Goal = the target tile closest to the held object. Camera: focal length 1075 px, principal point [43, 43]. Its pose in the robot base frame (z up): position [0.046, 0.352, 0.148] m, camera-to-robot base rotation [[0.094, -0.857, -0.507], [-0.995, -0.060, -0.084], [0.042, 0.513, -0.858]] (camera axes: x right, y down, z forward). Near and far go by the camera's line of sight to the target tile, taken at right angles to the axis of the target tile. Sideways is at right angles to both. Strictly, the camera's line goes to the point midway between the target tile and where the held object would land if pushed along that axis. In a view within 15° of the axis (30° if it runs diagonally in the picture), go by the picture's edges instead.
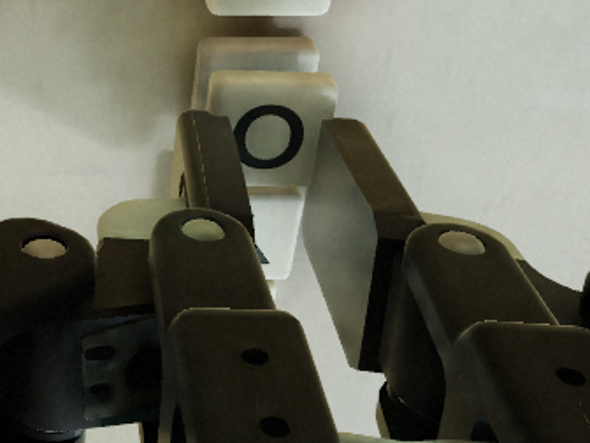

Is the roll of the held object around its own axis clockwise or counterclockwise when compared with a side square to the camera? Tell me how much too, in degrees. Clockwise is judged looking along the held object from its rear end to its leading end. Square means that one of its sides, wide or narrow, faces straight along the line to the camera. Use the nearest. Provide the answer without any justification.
22° clockwise
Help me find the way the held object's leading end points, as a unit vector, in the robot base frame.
[-0.04, -0.05, -1.00]
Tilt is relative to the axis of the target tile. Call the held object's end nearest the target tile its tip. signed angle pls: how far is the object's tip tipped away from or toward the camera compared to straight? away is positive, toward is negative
+3°
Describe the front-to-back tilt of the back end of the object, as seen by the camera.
Leaning toward the camera
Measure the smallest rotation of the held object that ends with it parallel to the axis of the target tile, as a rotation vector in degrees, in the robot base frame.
[3, -2, 0]
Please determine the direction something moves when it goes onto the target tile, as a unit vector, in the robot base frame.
[0.00, 0.00, -1.00]
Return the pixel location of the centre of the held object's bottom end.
[264, 122]
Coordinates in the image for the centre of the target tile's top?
[255, 101]
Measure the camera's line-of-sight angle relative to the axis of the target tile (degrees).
36
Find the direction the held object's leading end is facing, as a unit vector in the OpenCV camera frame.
[0.00, -0.47, 0.88]
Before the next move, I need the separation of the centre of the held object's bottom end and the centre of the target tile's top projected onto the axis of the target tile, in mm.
6.2
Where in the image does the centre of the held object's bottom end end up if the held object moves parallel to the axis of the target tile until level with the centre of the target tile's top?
[256, 100]
